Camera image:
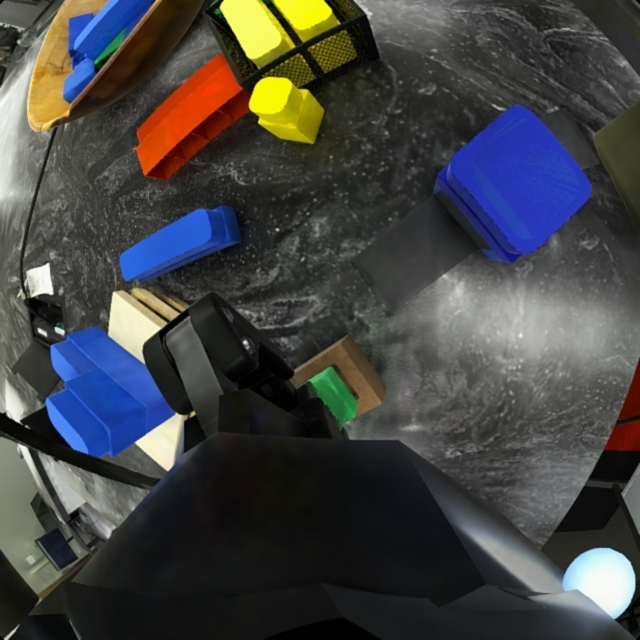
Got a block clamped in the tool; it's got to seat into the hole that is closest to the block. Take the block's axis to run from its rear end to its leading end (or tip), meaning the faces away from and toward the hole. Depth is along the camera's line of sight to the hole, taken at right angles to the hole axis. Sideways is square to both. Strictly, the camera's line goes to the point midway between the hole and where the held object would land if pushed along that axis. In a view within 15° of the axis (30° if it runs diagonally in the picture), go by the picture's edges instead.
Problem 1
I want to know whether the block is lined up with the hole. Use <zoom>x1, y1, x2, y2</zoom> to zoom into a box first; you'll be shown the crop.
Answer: <zoom>230, 320, 400, 490</zoom>
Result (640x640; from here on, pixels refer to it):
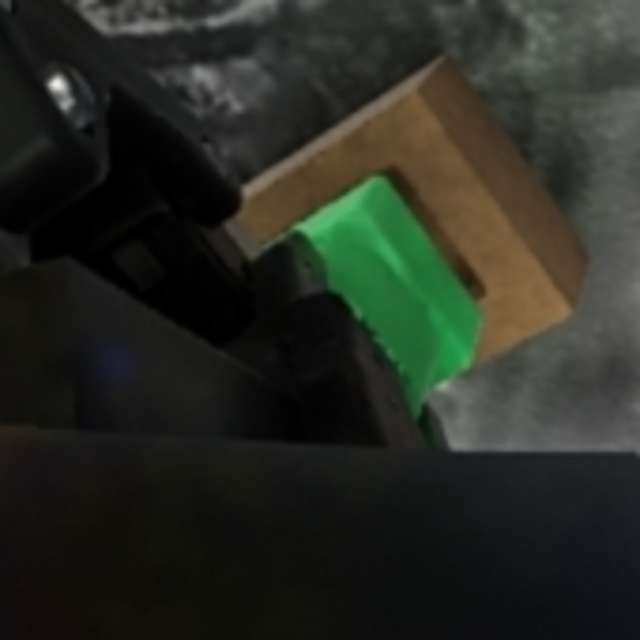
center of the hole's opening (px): (318,300)
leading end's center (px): (290,331)
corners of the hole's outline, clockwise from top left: (164,301), (394,161), (490,294), (252,417)
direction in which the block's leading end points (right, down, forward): [0.22, -0.15, 0.96]
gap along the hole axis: 28.8 mm
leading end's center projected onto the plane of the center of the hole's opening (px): (340,265)
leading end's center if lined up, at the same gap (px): (266,368)

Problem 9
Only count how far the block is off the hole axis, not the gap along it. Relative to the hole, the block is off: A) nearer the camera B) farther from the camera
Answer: A

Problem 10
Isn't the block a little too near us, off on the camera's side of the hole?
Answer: Yes

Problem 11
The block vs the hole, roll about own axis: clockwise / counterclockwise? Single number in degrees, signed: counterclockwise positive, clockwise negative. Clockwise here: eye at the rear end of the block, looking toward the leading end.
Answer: 0

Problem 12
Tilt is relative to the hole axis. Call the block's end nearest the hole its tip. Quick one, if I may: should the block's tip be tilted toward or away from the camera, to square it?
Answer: Toward

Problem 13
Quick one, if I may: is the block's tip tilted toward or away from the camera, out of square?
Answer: Away
